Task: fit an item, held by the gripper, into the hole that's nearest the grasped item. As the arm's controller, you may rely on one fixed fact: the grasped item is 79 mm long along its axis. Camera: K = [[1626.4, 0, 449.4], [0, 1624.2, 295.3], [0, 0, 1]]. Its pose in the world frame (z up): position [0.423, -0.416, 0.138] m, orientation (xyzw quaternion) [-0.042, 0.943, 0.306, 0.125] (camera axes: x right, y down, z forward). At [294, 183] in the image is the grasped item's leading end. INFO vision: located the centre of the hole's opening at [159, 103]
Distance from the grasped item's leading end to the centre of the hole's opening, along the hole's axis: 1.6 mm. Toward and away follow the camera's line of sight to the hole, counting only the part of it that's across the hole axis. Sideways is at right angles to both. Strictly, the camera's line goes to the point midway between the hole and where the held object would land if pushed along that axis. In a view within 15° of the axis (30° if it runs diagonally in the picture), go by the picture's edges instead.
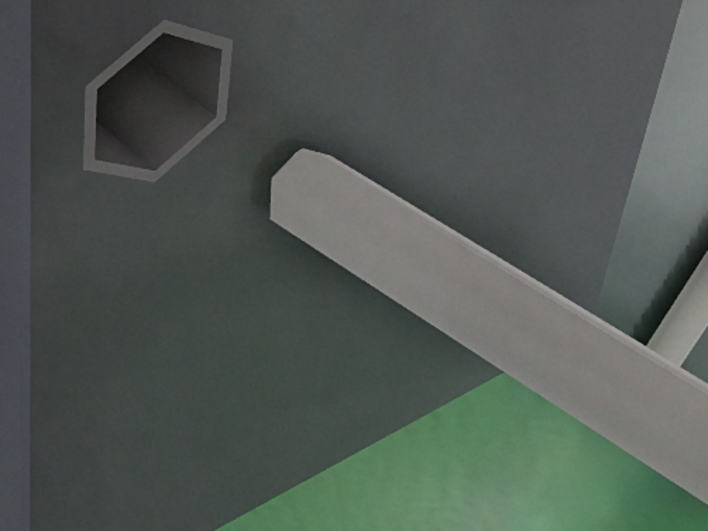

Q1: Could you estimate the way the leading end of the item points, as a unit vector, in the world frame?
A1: [0.88, -0.07, -0.47]

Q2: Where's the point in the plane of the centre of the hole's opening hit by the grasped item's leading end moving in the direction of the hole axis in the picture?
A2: [273, 167]

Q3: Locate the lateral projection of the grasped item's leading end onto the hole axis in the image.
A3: [181, 121]

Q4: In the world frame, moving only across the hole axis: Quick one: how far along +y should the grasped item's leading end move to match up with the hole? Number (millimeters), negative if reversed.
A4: -6

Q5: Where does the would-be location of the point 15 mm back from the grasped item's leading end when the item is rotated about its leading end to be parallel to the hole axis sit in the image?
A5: [523, 362]

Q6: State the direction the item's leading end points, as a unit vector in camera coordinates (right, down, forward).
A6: [-0.72, -0.46, 0.51]

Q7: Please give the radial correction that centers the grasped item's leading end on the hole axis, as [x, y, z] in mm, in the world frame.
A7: [2.5, -6.3, 6.0]

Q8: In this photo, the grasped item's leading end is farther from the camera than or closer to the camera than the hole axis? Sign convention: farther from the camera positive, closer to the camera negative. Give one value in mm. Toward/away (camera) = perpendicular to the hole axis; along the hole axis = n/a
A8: 9

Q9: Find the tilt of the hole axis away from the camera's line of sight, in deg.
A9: 49

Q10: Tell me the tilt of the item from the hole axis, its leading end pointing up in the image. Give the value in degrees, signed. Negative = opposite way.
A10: -5

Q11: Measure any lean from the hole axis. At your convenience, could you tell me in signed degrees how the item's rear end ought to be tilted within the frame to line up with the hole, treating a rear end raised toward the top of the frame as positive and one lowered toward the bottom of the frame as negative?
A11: -5°
